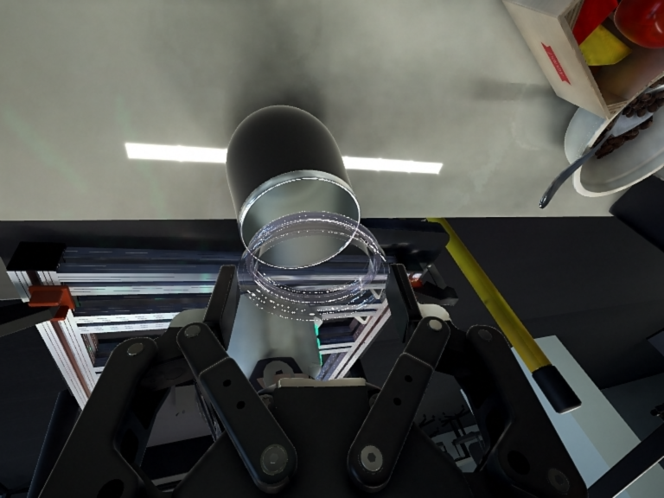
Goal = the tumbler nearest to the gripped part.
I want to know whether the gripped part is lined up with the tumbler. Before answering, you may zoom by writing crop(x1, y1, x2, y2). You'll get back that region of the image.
crop(190, 130, 420, 360)
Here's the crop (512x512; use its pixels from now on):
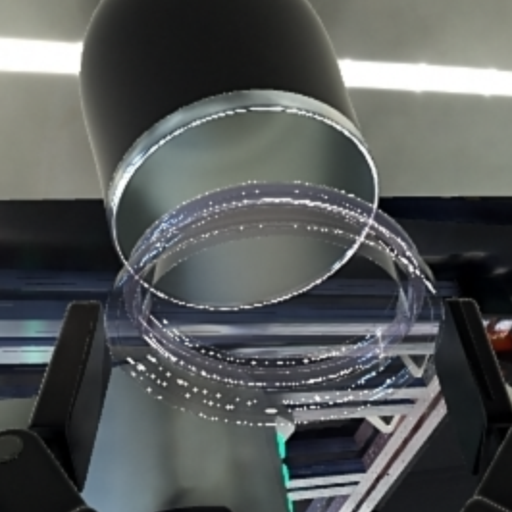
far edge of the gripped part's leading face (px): (298, 363)

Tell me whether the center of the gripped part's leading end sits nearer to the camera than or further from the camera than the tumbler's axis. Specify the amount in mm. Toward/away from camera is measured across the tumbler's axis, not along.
nearer, 9 mm

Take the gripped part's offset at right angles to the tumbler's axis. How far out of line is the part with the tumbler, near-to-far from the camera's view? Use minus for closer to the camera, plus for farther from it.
-9 mm
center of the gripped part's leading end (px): (276, 285)
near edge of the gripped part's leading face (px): (246, 180)

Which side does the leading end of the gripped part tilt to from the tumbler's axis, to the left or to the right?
right

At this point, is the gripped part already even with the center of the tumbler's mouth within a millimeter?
no
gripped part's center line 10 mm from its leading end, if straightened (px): (285, 316)
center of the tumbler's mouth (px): (250, 221)
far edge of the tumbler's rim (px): (274, 299)
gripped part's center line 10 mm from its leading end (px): (276, 317)
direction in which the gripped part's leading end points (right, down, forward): [-0.05, -0.74, 0.67]
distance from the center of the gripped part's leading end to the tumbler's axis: 9 mm
